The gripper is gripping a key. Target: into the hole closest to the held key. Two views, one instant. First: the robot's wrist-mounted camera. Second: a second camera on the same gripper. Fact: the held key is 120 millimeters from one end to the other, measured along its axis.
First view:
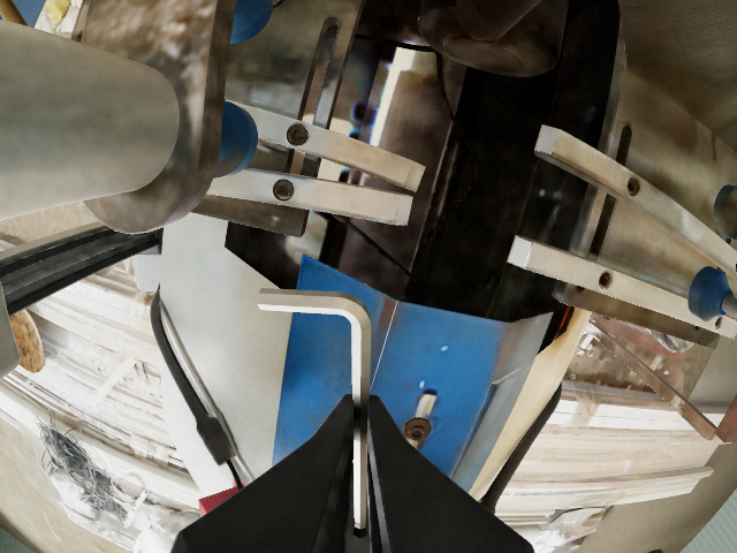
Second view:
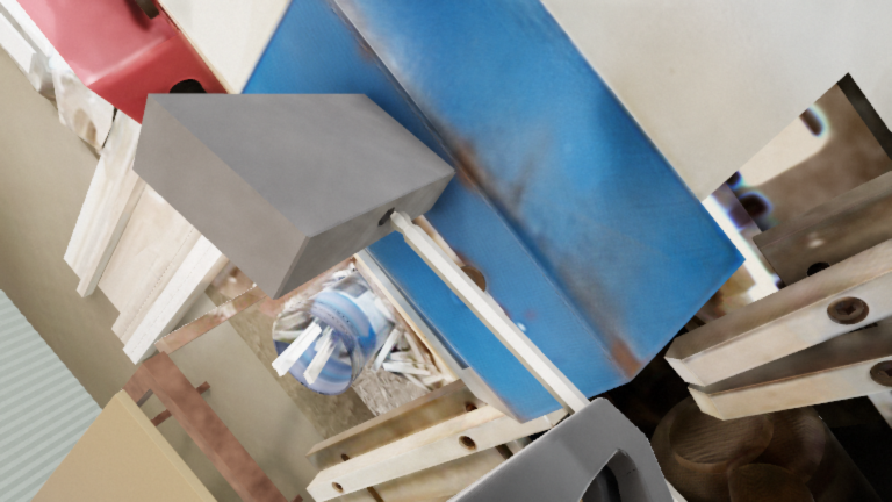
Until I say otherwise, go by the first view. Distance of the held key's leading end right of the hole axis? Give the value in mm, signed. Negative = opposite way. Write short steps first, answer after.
Leading end at (360, 525), hole at (360, 532)
Gap along the axis ≈ 0.5 mm
Pushed straight in, it lands at (360, 526)
Its miss has a component of 0.0 px right
Scale that way ≈ 2.21 px/mm
Offset = 0.0 / 2.21 = 0.0 mm
So: 0.0

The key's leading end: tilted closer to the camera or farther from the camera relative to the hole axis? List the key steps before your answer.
If it were straight, the key would be seen about 34° from end-on
It's seen about 26° from end-on
Its rear end leans 34 - 26 = 8° closer to the camera, so its leading end points farther from the camera
So: farther

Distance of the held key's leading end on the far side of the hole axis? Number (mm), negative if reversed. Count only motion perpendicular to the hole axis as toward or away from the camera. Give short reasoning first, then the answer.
The first view: leading end at (360, 525), hole at (360, 532)
The second view: leading end at (394, 214), hole at (385, 217)
Let g be the gap along the axis, d the offset away from the first view's camera, and s the offset to the right in the first view
s ≈ 0.0 mm
In the first view it looks 3.2 mm out along the axis: 0.55 g + 0.84 d = 3.2
In the second view it looks 1.2 mm out along the axis: 0.97 g + 0.2 d + 0.14 s = 1.2
Solving: g = 0.5 mm, d = 3.5 mm
So: 3.5

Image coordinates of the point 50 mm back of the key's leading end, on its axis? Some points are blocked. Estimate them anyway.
(360, 466)

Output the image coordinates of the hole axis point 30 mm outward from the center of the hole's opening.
(360, 492)

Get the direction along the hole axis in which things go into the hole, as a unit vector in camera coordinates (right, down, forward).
[-0.02, 0.96, 0.29]

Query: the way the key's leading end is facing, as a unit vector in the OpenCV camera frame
[-0.02, 0.90, 0.43]

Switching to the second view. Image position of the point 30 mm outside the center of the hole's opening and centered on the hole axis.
(470, 291)

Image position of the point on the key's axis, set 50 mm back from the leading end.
(525, 350)

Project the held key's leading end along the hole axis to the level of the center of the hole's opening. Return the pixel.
(392, 213)

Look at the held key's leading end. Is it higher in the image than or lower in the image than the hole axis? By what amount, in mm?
higher, 1.9 mm
